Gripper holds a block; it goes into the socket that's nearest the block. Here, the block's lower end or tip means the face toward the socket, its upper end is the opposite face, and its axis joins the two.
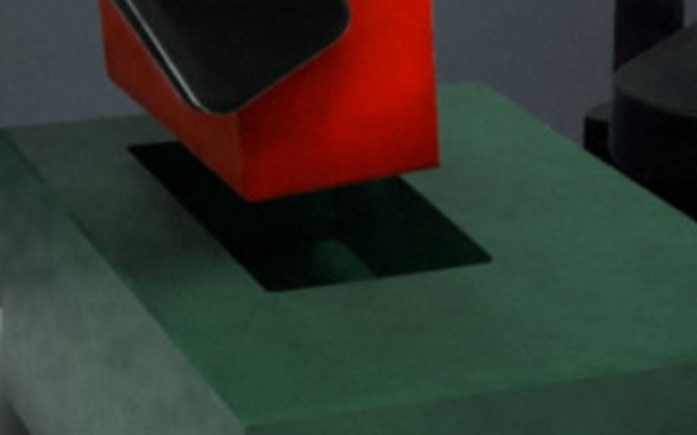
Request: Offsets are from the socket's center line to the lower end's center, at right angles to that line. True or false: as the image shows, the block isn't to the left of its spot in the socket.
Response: False
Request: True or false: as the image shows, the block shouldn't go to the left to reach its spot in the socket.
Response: True
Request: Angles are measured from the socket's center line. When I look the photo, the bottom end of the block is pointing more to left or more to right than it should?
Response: right
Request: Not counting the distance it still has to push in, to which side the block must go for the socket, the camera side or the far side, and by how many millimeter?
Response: To the camera side, 4 mm.
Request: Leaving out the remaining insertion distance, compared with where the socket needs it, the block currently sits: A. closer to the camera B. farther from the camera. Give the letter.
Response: B
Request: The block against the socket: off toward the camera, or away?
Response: away
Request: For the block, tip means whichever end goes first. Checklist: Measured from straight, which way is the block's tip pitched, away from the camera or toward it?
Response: The tip is pitched 2° away from the camera.
